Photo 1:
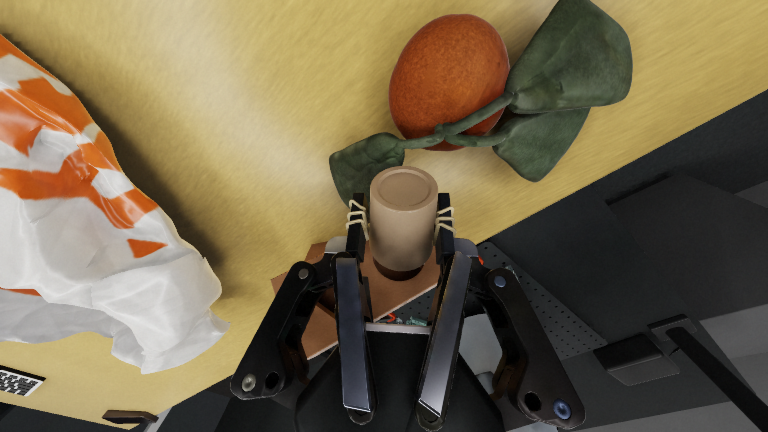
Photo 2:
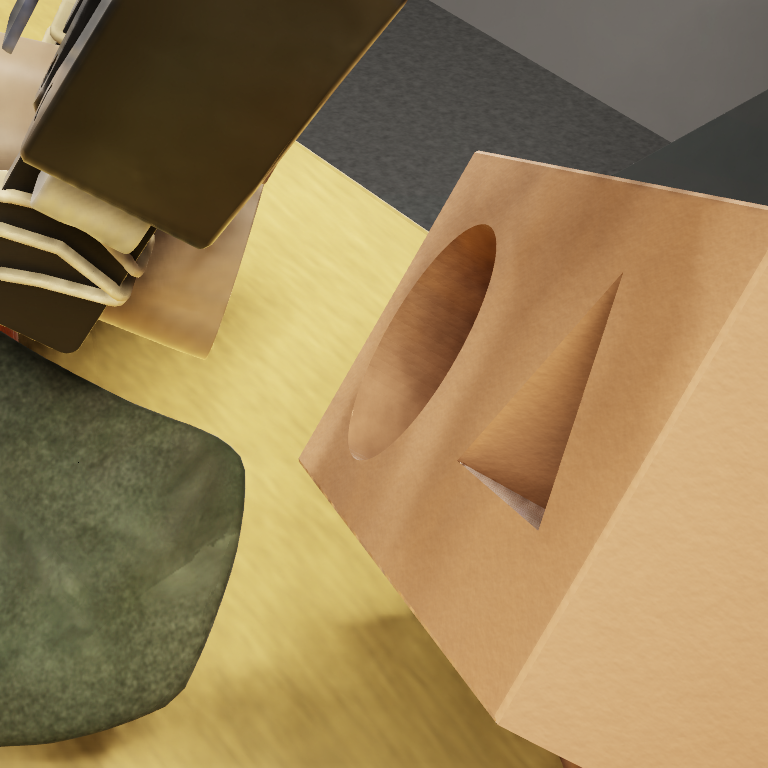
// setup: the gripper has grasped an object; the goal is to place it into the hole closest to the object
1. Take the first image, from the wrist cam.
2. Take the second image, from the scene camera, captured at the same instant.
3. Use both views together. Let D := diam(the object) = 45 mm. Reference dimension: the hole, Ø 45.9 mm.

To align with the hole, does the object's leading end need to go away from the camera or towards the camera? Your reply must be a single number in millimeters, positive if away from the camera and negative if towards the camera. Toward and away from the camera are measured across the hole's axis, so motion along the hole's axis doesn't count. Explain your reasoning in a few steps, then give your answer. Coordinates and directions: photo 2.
Photo 2: leading end at (244, 229), hole at (419, 341)
Photo 1: leading end at (400, 242), hole at (398, 253)
Let g be the gap along the axis, d the offset away from photo 2's camera, and s the offset downward in photo 2
s ≈ -1.7 mm
In photo 2 it looks 34.3 mm out along the axis: 0.96 g + 0.28 d = 34.3
In photo 1 it looks 0.3 mm across the axis (right is positive): 0.79 d - 0.61 s = 0.3
Solving: g = 36.0 mm, d = -0.9 mm
Answer: +0.9

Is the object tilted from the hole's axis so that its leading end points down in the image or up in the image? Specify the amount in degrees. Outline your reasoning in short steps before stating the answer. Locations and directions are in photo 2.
Leading end at (244, 229)
30 mm back along its center line: (67, 175)
If it were straight, that would be at (83, 137)
The difference has a component of 41.0 px down in the image
At about 6.19 px/mm, that's 41.0 / 6.19 = 6.6 mm
Its back end leans asin(6.6 / 30) = 13° that way, so its leading end points up in the image
Answer: up, 13°

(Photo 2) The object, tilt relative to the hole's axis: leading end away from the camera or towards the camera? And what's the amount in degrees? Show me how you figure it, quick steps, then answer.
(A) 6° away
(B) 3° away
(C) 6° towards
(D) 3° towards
If it were straight, the object would be seen about 81° from end-on
It's seen about 87° from end-on
Its back end leans 87 - 81 = 6° away from the camera, so its leading end points towards the camera
Answer: C

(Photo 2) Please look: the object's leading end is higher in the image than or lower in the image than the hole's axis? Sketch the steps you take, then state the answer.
Leading end at (244, 229), hole at (419, 341)
Gap along the axis ≈ 36.0 mm
Pushed straight in, it lands at (425, 333)
Its miss has a component of 9.8 px up in the image
Scale that way ≈ 5.85 px/mm
Offset = 9.8 / 5.85 = 1.7 mm
Answer: higher
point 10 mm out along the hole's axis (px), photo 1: (399, 250)
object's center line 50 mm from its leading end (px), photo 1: (403, 191)
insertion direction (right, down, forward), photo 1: [0.02, 0.43, 0.90]
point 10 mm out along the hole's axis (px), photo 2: (370, 313)
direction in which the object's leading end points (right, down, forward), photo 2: [0.95, 0.28, 0.15]
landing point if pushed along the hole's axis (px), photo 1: (399, 256)
